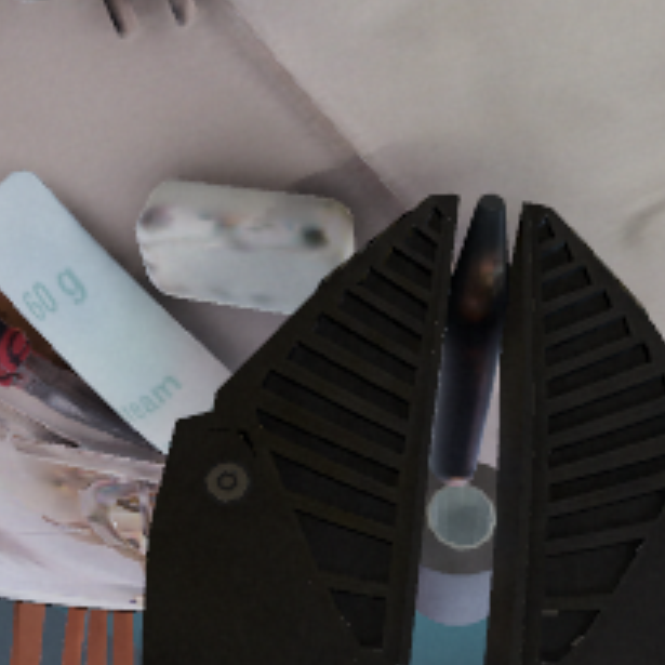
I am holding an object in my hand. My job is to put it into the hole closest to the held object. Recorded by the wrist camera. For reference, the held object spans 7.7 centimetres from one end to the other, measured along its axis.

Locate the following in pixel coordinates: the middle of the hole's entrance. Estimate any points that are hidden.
(461, 515)
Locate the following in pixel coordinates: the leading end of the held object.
(451, 466)
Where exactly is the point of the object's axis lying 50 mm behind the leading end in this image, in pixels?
(474, 322)
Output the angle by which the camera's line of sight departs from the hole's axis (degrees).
25 deg
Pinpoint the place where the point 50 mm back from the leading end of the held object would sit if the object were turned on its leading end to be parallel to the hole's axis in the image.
(457, 323)
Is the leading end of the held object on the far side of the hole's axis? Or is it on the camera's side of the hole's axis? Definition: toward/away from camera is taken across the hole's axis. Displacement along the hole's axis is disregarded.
Far side
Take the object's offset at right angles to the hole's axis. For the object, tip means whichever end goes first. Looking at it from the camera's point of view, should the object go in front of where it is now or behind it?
front
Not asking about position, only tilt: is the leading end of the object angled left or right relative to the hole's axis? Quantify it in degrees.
Left, 3 deg
